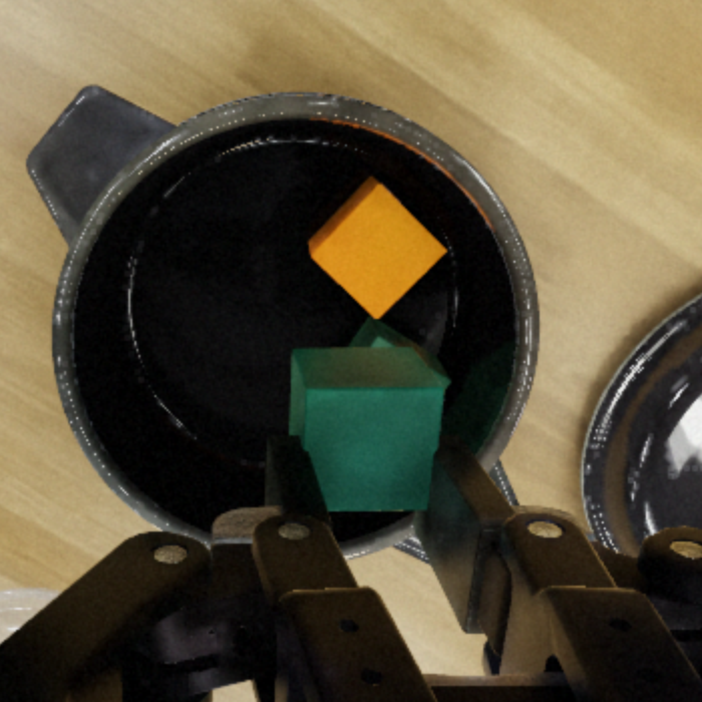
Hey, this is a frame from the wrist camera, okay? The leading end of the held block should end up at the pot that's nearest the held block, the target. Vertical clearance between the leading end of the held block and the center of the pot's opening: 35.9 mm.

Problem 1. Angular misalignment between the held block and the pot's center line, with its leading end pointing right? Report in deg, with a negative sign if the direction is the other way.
-5.0

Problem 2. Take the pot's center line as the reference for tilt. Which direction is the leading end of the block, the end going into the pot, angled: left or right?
left

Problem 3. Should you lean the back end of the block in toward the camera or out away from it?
toward

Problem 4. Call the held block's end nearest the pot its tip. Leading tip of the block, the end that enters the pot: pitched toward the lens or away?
Toward the lens

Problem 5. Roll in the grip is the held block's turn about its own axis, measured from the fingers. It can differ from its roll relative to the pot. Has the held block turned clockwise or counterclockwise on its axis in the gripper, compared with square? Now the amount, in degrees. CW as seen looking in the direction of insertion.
counterclockwise, 0.5°
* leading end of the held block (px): [348, 403]
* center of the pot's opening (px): [289, 358]
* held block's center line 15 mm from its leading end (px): [361, 430]
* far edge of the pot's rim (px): [316, 556]
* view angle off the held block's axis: 23.2°
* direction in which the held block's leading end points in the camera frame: [0.00, -0.41, 0.91]
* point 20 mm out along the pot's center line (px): [290, 381]
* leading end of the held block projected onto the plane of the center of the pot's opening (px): [338, 357]
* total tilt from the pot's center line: 5.7°
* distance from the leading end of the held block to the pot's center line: 12 mm
